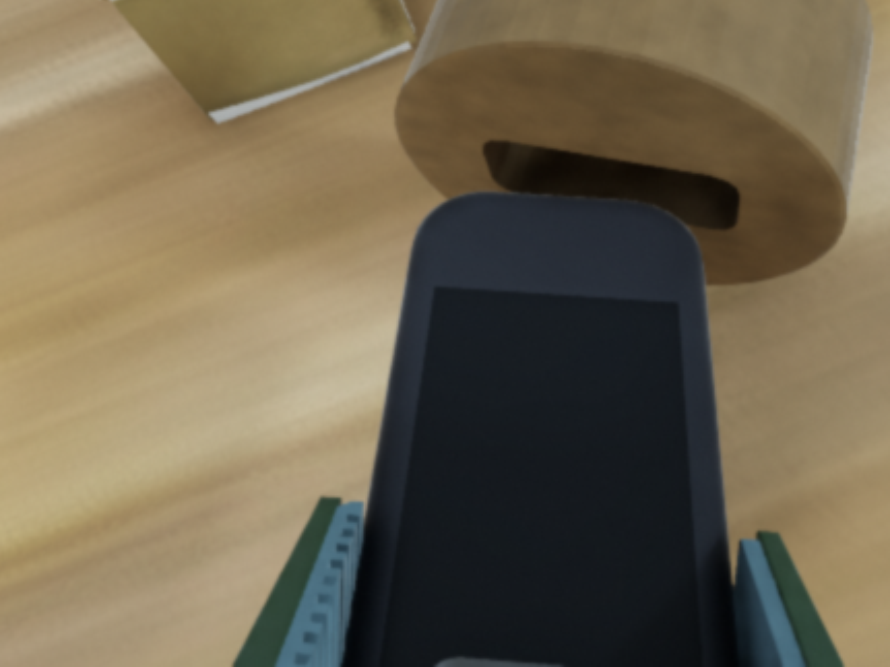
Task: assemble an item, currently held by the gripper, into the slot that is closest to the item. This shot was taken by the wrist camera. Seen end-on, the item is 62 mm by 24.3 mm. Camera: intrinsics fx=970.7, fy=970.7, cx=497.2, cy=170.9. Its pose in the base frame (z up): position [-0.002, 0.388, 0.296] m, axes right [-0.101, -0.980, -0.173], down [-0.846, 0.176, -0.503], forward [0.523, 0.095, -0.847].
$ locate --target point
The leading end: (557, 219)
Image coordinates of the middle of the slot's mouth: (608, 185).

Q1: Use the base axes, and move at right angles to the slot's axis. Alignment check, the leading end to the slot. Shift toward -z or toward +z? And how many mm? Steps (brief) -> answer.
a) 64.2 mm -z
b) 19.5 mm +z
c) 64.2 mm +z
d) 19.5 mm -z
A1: Move to the right ≈ 9.3 mm, along [-0.38, -0.90, -0.23]
Move further from the camera ≈ 17.9 mm, along [0.09, 0.21, -0.97]
z: 9.3 × -0.23 + 17.9 × -0.97 = -19.5 mm
So: d
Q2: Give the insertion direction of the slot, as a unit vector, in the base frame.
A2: [0.92, -0.39, 0.00]
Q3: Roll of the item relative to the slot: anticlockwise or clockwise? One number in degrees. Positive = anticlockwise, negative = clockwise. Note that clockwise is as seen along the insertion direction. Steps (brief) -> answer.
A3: Across its leading end, its midline runs from (462, 213) to (652, 225)
Matched to the slot, that would run from (463, 222) to (653, 216)
So it's rolled about 8° clockwise
So: -8
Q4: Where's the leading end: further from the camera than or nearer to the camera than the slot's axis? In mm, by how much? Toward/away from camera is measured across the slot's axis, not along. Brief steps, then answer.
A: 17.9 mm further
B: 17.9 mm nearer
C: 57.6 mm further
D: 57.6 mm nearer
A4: Leading end at (557, 219), slot at (608, 185)
Gap along the axis ≈ 21.3 mm
Pushed straight in, it lands at (580, 141)
Its miss has a component of 34.9 px nearer to the camera
Scale that way ≈ 1.95 px/mm
Offset = 34.9 / 1.95 = 17.9 mm
So: B
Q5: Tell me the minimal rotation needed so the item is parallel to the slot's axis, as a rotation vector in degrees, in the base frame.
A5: [-5, -12, -15]
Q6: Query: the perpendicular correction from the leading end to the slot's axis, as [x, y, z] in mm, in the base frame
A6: [-2.0, -4.7, -19.5]
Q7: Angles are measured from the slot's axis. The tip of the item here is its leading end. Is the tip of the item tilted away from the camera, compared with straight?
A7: Yes
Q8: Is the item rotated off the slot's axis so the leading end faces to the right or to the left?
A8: left
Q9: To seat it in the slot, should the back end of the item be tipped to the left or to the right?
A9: left
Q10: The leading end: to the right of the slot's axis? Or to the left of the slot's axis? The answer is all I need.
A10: left
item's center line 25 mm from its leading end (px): (553, 310)
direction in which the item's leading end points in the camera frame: [0.07, -0.72, 0.69]
